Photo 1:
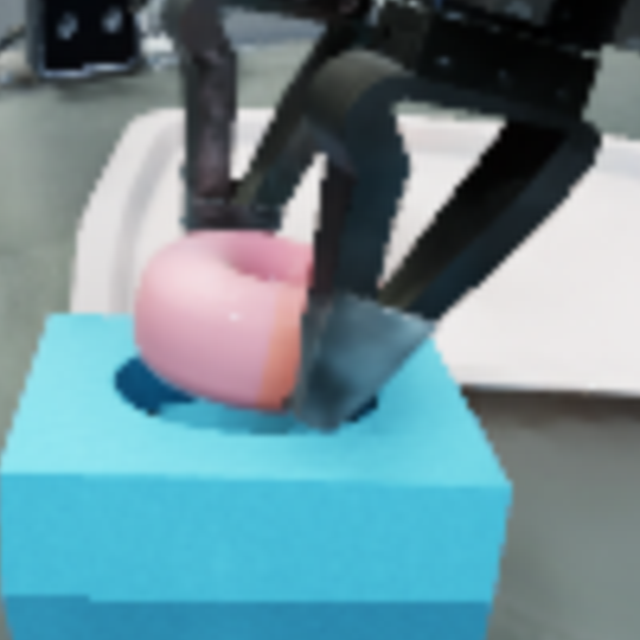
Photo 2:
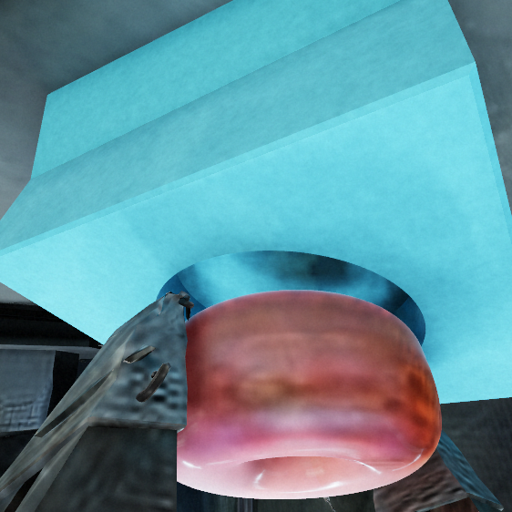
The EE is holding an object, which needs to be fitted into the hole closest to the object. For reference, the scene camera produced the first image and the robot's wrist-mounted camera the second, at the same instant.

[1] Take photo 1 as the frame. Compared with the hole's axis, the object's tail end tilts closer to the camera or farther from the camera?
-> Closer
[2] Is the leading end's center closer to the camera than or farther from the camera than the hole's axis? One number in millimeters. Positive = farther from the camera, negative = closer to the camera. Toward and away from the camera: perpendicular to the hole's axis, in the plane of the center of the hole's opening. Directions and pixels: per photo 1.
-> -0.3
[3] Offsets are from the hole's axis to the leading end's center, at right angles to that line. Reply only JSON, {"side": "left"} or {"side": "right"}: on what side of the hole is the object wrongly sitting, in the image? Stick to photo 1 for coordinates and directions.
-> {"side": "right"}
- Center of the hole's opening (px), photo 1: [247, 383]
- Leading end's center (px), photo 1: [251, 371]
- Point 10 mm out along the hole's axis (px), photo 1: [251, 341]
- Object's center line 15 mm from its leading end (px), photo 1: [264, 310]
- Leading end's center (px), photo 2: [290, 346]
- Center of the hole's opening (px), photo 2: [287, 334]
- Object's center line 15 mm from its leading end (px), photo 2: [292, 414]
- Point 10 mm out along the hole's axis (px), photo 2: [283, 375]
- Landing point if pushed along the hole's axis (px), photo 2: [291, 334]
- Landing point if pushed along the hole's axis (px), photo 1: [250, 383]
